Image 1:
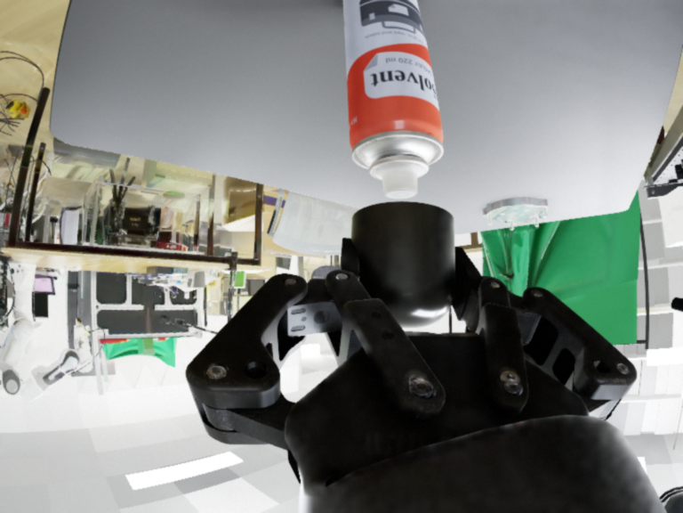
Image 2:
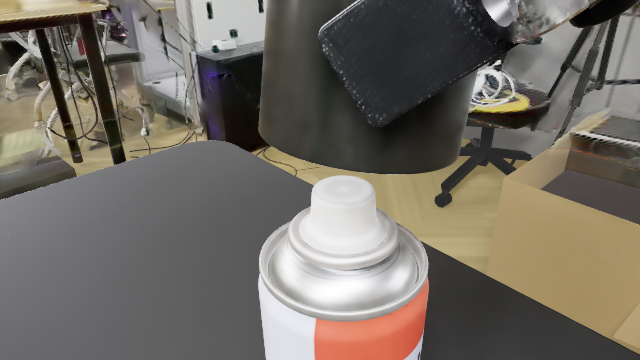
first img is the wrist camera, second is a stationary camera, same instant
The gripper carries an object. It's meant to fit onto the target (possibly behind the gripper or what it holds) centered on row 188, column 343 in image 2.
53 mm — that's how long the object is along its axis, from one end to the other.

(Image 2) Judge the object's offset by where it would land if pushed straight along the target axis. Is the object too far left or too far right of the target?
right
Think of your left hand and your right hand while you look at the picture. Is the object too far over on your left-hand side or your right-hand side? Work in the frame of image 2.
It's too far over on the right-hand side.
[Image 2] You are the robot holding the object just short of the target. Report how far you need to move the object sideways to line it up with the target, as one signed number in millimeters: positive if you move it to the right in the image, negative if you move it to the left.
-4 mm
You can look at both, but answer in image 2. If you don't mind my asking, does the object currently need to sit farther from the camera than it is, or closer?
closer
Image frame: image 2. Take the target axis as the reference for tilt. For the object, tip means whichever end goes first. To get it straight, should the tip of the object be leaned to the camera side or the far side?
Lean it 6° to the far side.
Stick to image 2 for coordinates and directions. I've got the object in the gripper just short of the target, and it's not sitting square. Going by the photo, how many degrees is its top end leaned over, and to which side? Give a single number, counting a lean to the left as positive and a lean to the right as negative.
-7°
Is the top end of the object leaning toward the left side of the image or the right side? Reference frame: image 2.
Right side
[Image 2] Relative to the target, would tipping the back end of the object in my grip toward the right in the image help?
No
